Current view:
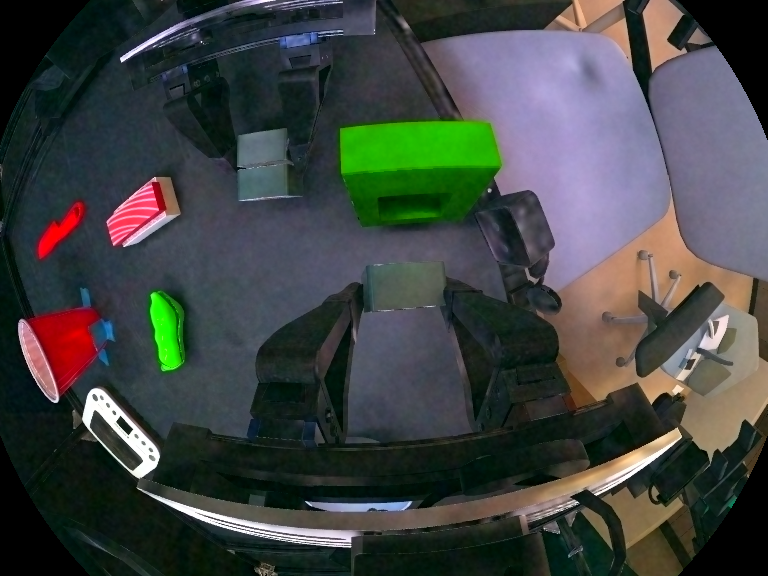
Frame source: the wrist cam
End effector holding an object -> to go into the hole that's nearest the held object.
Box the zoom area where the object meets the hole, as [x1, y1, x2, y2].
[290, 170, 480, 360]
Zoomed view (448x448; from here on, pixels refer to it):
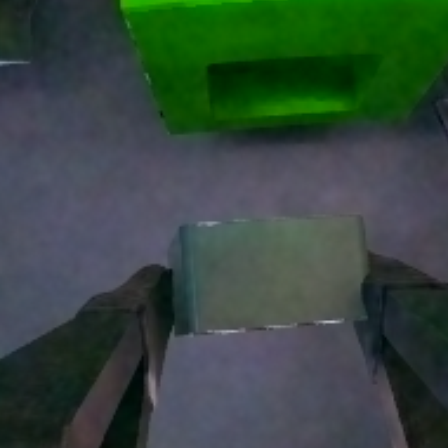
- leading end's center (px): (256, 232)
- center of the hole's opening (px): (290, 89)
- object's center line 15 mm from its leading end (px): (263, 300)
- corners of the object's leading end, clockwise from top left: (179, 222), (366, 211), (314, 239), (165, 250)
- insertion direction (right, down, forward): [-0.08, -0.99, 0.08]
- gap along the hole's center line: 0.0335 m
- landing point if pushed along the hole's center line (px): (243, 89)
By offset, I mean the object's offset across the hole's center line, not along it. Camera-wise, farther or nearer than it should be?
Nearer
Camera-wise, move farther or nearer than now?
Farther
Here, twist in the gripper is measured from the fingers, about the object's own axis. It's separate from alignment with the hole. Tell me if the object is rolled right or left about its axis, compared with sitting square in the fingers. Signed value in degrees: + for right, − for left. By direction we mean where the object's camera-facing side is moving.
+10
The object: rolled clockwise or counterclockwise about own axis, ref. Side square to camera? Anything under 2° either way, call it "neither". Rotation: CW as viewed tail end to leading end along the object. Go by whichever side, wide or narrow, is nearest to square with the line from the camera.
clockwise
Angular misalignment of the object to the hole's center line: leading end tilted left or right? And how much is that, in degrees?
1° left
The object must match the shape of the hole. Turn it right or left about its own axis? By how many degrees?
11° left
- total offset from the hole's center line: 0.0111 m
